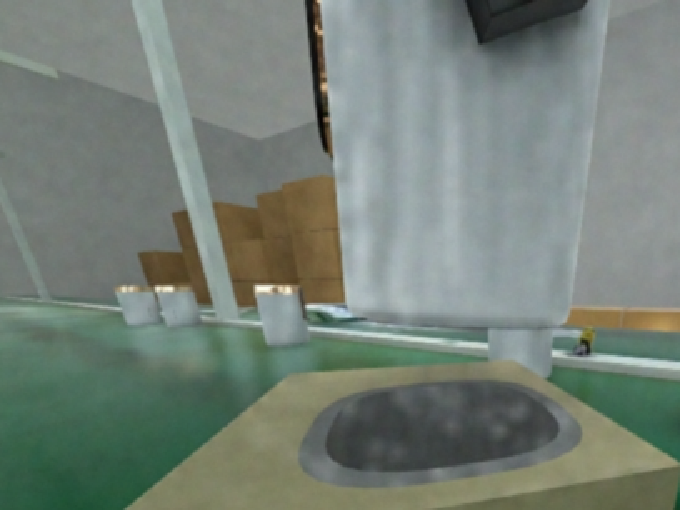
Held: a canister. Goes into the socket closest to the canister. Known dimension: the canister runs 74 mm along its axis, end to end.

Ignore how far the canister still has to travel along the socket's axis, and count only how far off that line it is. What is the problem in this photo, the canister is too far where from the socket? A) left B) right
B
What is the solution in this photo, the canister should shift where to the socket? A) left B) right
A
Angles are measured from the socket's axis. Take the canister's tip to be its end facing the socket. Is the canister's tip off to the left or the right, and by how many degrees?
The left, 4°
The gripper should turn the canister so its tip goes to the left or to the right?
So the tip goes to the right.
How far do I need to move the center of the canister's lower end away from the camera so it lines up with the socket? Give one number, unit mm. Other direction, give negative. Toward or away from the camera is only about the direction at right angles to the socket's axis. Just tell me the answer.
-10
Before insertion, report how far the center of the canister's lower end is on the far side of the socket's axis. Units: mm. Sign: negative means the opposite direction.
10
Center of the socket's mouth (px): (444, 414)
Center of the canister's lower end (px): (457, 315)
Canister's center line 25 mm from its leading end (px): (459, 200)
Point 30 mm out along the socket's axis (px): (436, 280)
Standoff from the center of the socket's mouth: 22 mm
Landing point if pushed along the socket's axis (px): (460, 400)
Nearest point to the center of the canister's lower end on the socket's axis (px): (439, 319)
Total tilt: 4 deg
